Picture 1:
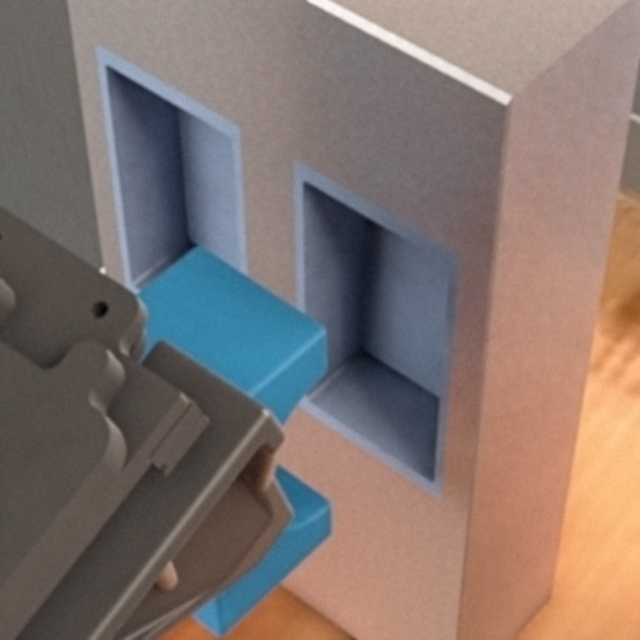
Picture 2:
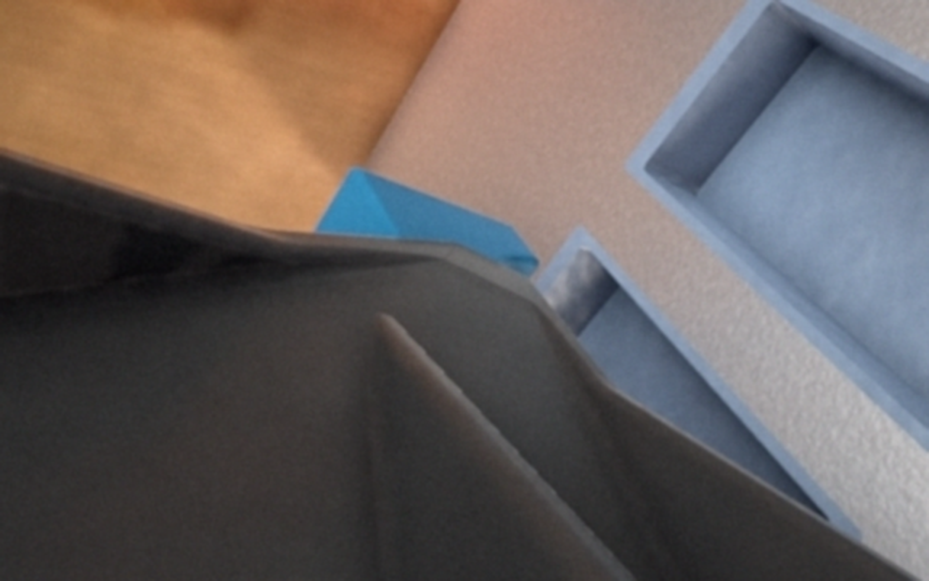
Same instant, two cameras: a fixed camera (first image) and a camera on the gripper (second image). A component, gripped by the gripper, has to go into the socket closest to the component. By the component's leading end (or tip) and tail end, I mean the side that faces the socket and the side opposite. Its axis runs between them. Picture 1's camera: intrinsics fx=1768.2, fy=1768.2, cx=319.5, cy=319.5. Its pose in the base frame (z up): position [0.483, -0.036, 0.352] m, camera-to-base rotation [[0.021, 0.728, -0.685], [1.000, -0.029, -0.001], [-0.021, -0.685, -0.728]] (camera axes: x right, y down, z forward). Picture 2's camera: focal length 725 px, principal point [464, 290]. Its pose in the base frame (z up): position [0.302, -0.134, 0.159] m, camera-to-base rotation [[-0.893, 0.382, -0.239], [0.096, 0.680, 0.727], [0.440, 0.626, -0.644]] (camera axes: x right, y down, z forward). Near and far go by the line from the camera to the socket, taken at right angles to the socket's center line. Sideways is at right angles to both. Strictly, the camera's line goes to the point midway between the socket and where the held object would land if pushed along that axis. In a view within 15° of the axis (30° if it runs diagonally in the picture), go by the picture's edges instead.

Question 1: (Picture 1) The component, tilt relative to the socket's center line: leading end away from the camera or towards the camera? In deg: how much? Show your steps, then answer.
Leading end at [269, 395]
10 mm back along its center line: [230, 428]
If it were straight, that would be at [231, 428]
The difference has a component of 0.8 px away from the camera
At about 2.5 px/mm, that's 0.8 / 2.5 = 0.3 mm
Its tail end leans asin(0.3 / 10) = 2° that way, so its leading end points towards the camera
Answer: Towards, 2 deg
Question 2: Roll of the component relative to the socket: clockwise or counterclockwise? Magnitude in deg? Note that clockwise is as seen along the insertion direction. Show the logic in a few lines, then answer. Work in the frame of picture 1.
Across its leading end, its midline runs from [209, 354] to [331, 439]
Matched to the socket, that would run from [209, 353] to [331, 439]
So it's rolled about 0°
Answer: 0 deg
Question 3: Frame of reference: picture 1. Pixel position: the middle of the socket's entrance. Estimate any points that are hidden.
[371, 338]
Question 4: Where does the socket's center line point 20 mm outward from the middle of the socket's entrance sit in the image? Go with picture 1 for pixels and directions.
[301, 400]
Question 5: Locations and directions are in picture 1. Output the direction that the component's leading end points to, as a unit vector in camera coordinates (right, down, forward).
[0.67, -0.57, 0.48]
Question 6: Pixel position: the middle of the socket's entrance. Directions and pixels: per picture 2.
[622, 429]
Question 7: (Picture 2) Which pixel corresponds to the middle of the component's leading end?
[546, 427]
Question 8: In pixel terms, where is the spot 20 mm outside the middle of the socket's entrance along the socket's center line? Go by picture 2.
[544, 424]
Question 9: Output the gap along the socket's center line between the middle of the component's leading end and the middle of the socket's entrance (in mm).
25.2 mm
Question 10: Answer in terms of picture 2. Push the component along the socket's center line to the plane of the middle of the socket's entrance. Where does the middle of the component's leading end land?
[647, 434]
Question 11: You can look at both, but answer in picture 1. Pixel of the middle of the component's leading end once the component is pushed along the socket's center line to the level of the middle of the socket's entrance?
[358, 317]
